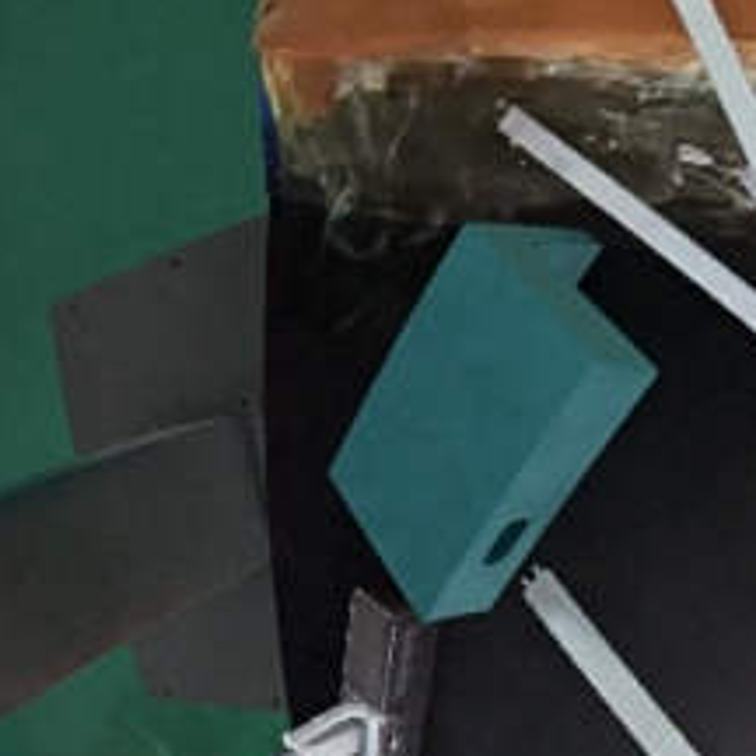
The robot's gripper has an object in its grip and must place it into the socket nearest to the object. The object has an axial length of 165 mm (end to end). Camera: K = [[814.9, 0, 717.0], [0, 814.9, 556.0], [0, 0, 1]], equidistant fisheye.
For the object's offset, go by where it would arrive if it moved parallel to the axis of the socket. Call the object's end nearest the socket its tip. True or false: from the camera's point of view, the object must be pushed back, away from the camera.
False
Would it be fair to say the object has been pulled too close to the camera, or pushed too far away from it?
pushed
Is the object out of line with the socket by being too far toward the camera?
No
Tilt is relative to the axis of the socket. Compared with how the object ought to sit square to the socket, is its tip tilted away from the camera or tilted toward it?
Toward it
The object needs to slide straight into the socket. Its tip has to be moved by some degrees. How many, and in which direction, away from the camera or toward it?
5 degrees, away from the camera.
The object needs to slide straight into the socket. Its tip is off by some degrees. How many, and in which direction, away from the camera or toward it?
5 degrees, toward the camera.
